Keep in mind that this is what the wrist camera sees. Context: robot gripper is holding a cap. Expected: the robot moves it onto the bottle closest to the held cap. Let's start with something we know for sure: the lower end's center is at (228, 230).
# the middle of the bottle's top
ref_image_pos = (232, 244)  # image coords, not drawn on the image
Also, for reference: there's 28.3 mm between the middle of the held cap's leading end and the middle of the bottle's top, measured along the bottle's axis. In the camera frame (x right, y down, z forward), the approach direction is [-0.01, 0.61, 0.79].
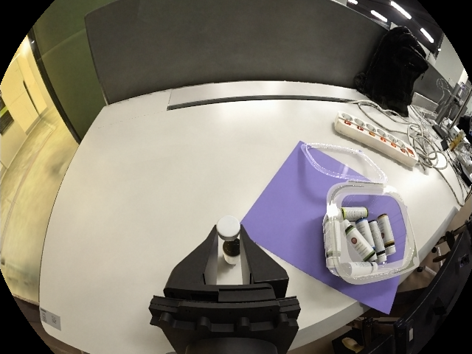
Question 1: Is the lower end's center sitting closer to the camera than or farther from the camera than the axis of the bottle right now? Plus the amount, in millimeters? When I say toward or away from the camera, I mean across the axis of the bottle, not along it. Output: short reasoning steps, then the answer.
Lower end at (228, 230), bottle at (232, 244)
Gap along the axis ≈ 28.3 mm
Pushed straight on, it lands at (229, 239)
Its miss has a component of 5.2 px farther from the camera
Scale that way ≈ 0.87 px/mm
Offset = 5.2 / 0.87 = 6.0 mm
Final answer: farther, 6.0 mm

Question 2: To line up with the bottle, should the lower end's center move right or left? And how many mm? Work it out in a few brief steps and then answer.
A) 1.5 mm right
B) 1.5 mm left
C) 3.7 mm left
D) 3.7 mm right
Lower end at (228, 230), bottle at (232, 244)
Gap along the axis ≈ 28.3 mm
Pushed straight on, it lands at (229, 239)
Its miss has a component of 3.4 px left
Scale that way ≈ 0.92 px/mm
Offset = 3.4 / 0.92 = 3.7 mm
Final answer: D

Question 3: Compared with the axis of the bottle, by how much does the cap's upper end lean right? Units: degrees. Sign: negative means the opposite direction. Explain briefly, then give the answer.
Lower end at (228, 230)
10 mm back along its center line: (228, 227)
If it were straight, that would be at (228, 227)
The difference has a component of 0.0 px left
At about 1.12 px/mm, that's 0.0 / 1.12 = 0.0 mm
Its upper end leans asin(0.0 / 10) = 0° that way
Final answer: 0
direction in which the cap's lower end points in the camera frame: [-0.01, 0.60, 0.80]
